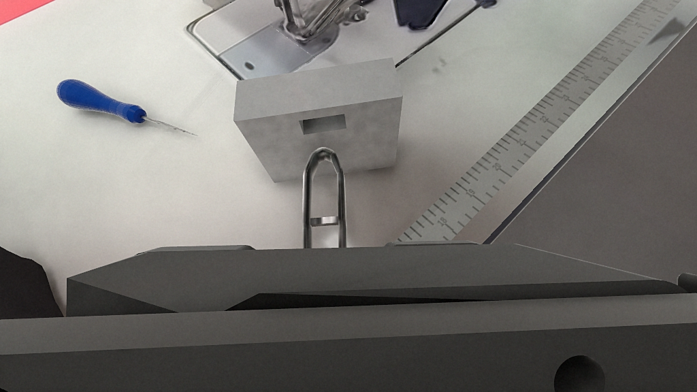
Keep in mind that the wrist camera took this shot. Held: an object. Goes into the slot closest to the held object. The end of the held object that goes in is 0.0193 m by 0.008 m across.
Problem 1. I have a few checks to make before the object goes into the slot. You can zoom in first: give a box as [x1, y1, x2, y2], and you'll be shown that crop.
[220, 90, 410, 280]
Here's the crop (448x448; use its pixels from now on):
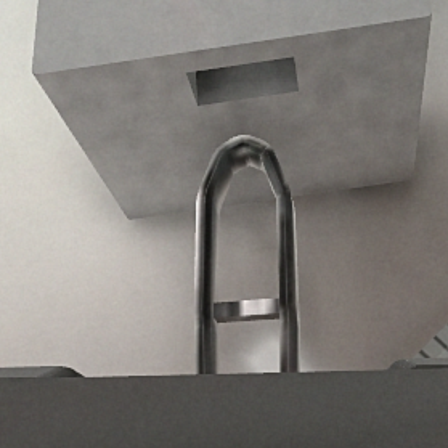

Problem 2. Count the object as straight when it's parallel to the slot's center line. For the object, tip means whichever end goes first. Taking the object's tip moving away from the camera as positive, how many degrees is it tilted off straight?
-5°

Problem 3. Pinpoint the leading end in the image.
x=246, y=144

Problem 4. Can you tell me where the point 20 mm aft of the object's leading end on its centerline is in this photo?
x=245, y=229

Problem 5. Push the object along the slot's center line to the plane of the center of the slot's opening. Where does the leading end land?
x=244, y=119

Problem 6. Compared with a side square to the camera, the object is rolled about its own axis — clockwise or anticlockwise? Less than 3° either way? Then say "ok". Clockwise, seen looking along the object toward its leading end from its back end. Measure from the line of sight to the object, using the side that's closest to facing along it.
Anticlockwise

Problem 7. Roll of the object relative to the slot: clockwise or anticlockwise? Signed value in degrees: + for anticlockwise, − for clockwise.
0

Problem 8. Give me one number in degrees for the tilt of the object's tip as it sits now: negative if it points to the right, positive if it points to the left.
-5°

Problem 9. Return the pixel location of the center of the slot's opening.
x=244, y=82

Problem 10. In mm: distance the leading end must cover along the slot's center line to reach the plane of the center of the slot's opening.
6.7 mm

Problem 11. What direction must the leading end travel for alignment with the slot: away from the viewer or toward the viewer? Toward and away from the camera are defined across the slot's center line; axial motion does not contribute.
Toward

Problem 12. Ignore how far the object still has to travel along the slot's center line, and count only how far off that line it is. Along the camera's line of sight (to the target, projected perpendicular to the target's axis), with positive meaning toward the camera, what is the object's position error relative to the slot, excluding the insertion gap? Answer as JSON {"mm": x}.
{"mm": -12.1}

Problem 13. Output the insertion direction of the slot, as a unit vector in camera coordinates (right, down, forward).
[-0.11, -0.88, 0.45]

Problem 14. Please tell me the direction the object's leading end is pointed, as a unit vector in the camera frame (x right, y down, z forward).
[-0.02, -0.93, 0.38]
